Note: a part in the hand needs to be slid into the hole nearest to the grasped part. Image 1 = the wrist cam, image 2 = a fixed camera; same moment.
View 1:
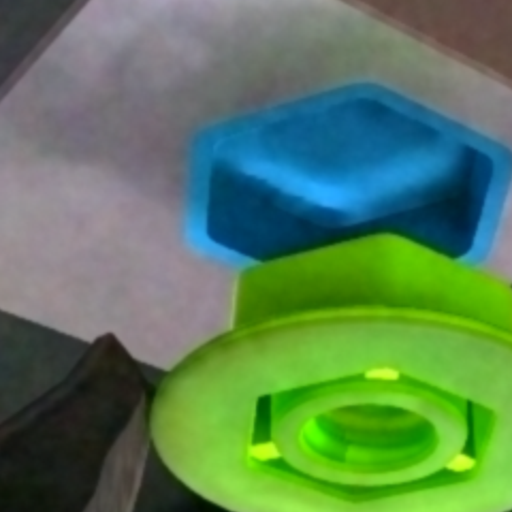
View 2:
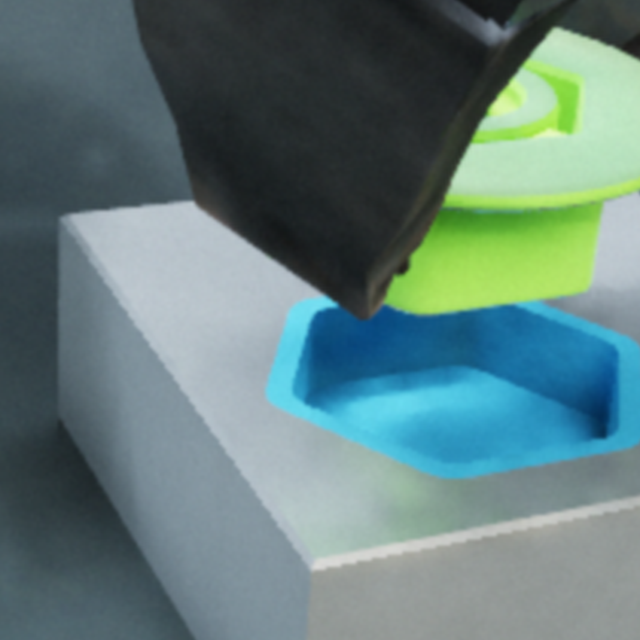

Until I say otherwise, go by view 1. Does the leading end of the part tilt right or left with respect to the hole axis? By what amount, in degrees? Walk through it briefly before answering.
Leading end at (369, 320)
10 mm back along its center line: (369, 419)
If it were straight, that would be at (370, 419)
The difference has a component of 1.1 px left
At about 11.84 px/mm, that's 1.1 / 11.84 = 0.1 mm
Its back end leans asin(0.1 / 10) = 1° that way, so its leading end points right
So: 1° right
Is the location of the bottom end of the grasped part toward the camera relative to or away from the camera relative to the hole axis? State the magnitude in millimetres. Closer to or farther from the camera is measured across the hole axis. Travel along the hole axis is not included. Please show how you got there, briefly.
View 1: leading end at (369, 320), hole at (346, 200)
View 2: leading end at (432, 237), hole at (461, 370)
Let g be the gap along the axis, d the offset away from view 1's camera, and s the offset to the right in view 1
s ≈ 1.9 mm
In view 1 it looks 10.6 mm out along the axis: 0.79 g + 0.61 d = 10.6
In view 2 it looks -3.2 mm across the axis (right is positive): -0.91 d - 0.41 s = -3.2
Solving: g = 11.4 mm, d = 2.7 mm
So: 2.7 mm away
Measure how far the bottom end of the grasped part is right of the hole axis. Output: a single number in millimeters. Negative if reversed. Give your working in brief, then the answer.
Leading end at (369, 320), hole at (346, 200)
Gap along the axis ≈ 11.4 mm
Pushed straight in, it lands at (368, 218)
Its miss has a component of 21.0 px right
Scale that way ≈ 10.98 px/mm
Offset = 21.0 / 10.98 = 1.9 mm
So: 1.9
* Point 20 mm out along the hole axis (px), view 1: (347, 388)
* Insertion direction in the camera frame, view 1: [-0.01, -0.80, 0.60]
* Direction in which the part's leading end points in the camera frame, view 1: [0.00, -0.81, 0.59]
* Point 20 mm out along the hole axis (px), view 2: (487, 132)
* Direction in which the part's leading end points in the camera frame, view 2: [-0.12, 0.87, 0.47]
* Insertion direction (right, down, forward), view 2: [-0.13, 0.87, 0.48]
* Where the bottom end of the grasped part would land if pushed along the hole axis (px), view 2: (419, 369)
